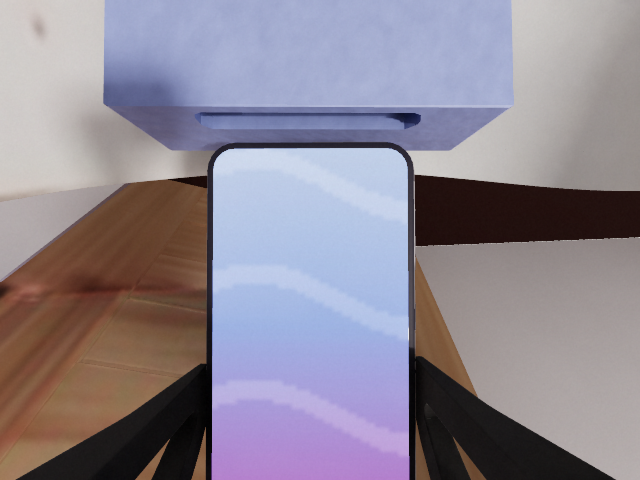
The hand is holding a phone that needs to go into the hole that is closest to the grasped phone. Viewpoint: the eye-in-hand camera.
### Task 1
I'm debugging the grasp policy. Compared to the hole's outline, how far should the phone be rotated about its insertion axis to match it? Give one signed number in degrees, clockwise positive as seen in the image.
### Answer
2°
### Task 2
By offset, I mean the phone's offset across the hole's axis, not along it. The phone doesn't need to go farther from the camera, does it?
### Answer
No, it doesn't.
